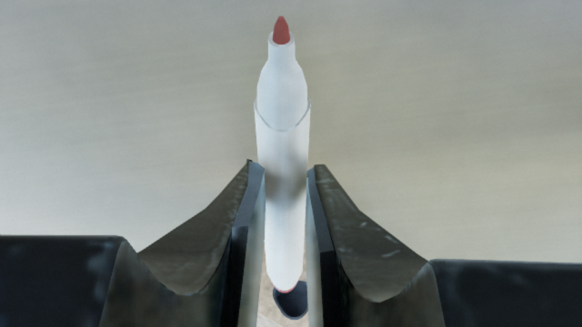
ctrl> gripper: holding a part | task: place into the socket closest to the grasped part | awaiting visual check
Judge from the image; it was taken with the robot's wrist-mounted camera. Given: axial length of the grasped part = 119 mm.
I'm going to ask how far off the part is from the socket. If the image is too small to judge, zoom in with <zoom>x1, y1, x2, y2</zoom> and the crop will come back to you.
<zoom>220, 197, 350, 327</zoom>
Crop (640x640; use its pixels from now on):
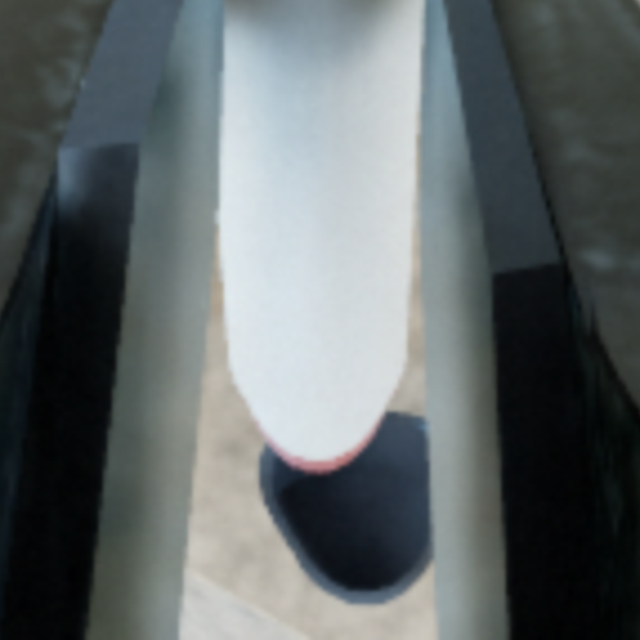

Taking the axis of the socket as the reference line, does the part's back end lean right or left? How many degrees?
3.1° left

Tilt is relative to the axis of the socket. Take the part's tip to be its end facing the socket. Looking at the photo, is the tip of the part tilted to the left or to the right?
To the right.

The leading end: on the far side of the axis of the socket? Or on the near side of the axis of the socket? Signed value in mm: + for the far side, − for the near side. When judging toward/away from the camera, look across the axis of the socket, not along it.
-6.0

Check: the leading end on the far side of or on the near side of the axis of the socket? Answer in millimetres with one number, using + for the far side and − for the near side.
-6.0

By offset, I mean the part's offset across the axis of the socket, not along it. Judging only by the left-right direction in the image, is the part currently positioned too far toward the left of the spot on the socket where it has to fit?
Yes

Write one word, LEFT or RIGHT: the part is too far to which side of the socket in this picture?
LEFT
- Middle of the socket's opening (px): x=363, y=496
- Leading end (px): x=318, y=405
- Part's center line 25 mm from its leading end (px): x=316, y=251
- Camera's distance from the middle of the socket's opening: 23.9 cm
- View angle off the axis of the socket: 20.8°
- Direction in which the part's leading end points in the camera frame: [0.00, 0.56, 0.83]
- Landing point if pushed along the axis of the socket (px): x=298, y=558
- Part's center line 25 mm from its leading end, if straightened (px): x=336, y=256
